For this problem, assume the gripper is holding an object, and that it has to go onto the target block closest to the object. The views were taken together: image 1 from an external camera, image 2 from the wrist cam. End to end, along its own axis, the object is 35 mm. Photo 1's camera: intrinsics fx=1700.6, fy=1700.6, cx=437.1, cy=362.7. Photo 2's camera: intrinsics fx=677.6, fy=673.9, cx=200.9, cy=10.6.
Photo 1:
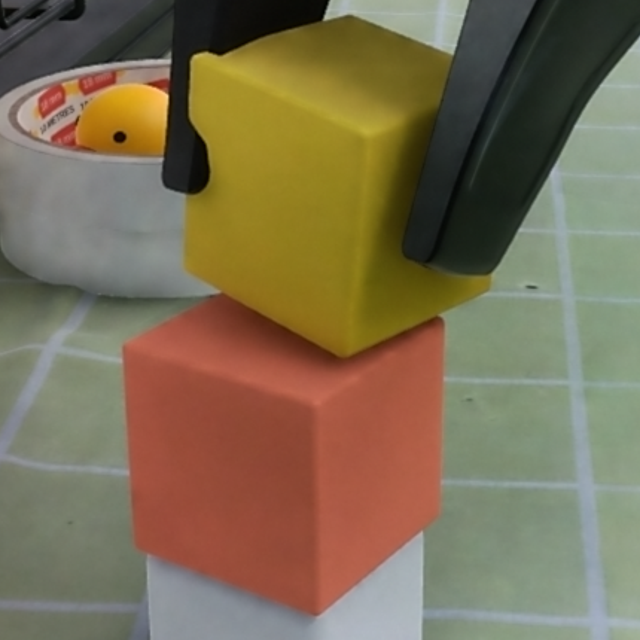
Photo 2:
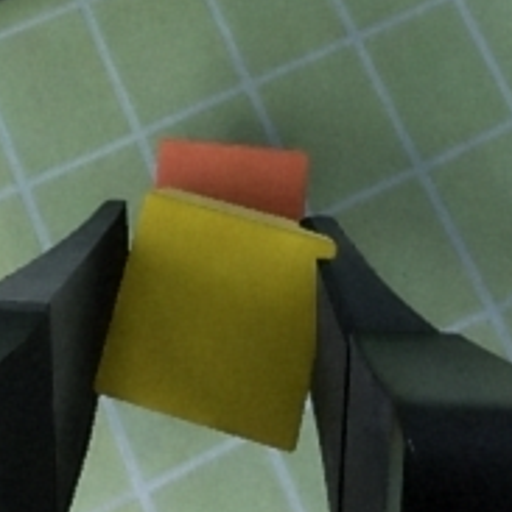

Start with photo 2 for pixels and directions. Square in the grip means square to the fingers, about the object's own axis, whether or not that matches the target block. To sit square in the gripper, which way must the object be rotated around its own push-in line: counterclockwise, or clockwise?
It must be rotated counterclockwise, by 12 degrees.

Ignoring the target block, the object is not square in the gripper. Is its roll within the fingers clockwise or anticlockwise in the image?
Clockwise

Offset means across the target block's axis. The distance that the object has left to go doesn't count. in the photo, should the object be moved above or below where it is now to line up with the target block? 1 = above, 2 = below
1

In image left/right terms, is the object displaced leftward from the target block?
Yes

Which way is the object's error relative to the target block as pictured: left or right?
Left

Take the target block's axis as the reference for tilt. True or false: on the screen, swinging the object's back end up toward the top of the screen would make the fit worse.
True

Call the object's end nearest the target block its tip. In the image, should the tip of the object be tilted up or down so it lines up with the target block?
up

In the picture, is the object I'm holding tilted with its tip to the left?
No

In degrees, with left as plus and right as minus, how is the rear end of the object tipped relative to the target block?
+7°

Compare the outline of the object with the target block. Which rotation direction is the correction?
Counterclockwise

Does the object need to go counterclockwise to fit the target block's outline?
Yes
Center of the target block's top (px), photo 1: [286, 328]
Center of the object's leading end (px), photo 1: [337, 282]
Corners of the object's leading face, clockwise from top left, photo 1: [179, 272], [333, 214], [493, 292], [343, 362]
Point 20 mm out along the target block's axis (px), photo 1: [284, 201]
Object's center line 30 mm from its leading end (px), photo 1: [354, 99]
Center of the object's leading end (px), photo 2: [221, 283]
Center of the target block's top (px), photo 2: [228, 223]
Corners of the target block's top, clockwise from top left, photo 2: [159, 137], [309, 151], [300, 313], [142, 300]
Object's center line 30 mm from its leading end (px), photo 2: [217, 311]
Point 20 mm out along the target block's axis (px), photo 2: [239, 234]
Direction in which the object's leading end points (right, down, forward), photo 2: [0.05, 0.23, 0.97]
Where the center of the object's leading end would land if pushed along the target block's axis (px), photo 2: [220, 280]
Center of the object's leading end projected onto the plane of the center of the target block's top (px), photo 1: [338, 301]

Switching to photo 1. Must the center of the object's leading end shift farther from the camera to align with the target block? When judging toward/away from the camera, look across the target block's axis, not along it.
No
